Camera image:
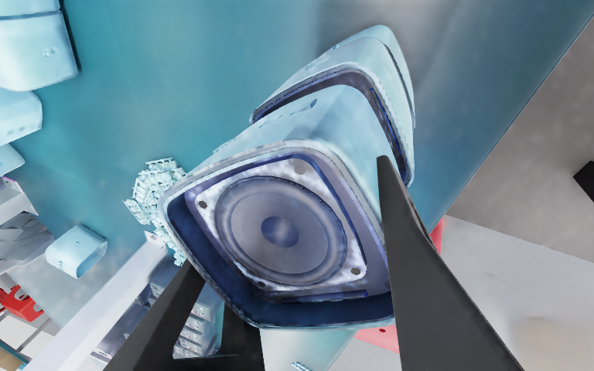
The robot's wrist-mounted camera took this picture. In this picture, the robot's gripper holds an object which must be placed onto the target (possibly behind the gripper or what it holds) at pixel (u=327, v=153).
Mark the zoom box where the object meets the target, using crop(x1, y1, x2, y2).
crop(190, 10, 510, 330)
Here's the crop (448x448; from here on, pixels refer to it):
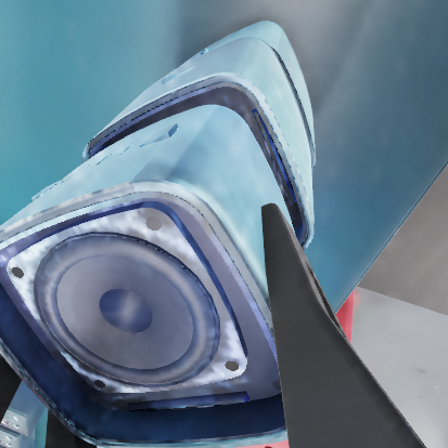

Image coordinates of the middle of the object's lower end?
(180, 224)

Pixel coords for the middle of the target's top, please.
(192, 200)

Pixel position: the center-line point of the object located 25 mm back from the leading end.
(163, 261)

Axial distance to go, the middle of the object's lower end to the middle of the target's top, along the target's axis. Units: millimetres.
5.6 mm

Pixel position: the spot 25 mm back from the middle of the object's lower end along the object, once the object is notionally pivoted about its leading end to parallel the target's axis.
(162, 267)

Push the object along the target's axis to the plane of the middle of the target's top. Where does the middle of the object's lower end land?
(184, 216)

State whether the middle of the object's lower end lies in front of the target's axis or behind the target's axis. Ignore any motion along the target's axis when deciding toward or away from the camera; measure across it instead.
behind

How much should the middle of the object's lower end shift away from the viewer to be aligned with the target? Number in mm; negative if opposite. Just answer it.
-8.2

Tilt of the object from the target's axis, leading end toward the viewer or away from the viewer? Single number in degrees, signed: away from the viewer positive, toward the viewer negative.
6
